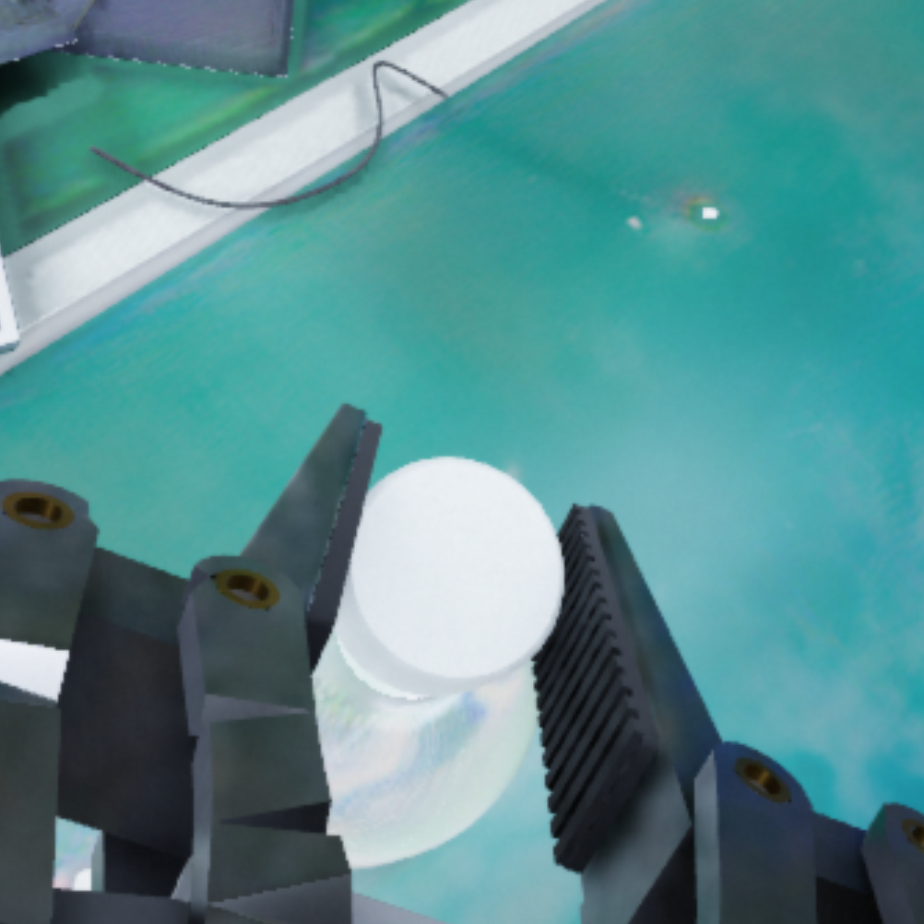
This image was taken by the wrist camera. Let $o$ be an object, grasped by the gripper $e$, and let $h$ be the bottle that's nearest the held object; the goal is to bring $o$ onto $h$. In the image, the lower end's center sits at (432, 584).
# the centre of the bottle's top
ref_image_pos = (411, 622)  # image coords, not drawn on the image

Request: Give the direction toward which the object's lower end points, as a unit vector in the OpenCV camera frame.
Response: [-0.26, 0.29, 0.92]

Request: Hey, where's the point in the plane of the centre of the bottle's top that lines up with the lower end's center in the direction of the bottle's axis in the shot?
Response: (408, 638)

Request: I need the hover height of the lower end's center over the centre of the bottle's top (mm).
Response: 37.7

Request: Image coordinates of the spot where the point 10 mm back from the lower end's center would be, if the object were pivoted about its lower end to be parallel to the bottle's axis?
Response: (440, 566)

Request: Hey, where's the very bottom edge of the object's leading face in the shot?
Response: (427, 696)

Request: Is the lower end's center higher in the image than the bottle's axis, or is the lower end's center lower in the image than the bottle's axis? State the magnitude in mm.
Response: 3.1 mm lower

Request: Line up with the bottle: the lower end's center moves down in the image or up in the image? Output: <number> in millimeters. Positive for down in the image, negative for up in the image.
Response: -3.1

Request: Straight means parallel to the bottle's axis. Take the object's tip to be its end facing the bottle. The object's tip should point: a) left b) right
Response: b

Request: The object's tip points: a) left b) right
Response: a

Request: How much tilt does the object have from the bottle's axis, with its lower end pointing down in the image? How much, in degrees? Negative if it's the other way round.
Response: -7

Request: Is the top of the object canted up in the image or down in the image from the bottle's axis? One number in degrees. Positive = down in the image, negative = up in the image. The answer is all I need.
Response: 7

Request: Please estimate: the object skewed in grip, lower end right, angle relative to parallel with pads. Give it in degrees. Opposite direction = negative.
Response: 0
